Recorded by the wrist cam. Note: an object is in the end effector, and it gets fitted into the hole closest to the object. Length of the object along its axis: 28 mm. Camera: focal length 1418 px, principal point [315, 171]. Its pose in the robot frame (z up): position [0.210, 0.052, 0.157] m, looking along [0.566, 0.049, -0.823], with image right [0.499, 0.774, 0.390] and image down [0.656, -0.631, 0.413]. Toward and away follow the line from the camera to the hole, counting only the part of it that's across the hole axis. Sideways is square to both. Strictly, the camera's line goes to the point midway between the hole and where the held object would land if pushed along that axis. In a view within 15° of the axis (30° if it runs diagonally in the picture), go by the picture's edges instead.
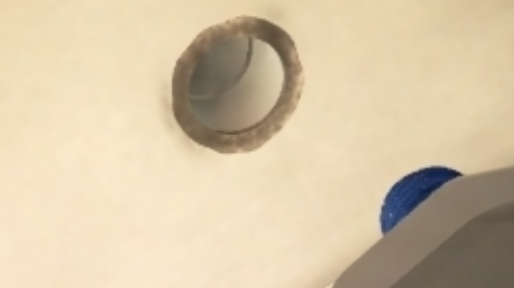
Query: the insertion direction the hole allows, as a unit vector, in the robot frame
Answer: [0.00, 0.00, -1.00]
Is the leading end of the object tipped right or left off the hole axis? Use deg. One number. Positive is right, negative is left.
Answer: 6
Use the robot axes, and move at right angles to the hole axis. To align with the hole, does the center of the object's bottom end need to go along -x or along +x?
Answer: -x
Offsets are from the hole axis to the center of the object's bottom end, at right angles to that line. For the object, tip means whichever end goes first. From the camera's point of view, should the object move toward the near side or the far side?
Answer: Toward the near side.
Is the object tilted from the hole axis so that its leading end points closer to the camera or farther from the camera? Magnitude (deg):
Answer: farther, 17 degrees
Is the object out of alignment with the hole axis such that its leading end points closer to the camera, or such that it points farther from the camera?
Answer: farther
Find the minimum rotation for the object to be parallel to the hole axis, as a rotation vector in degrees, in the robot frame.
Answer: [-8, 17, 0]
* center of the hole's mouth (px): [237, 86]
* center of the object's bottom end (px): [430, 214]
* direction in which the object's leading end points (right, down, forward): [-0.12, -0.29, 0.95]
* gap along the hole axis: 26.4 mm
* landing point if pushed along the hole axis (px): [299, 87]
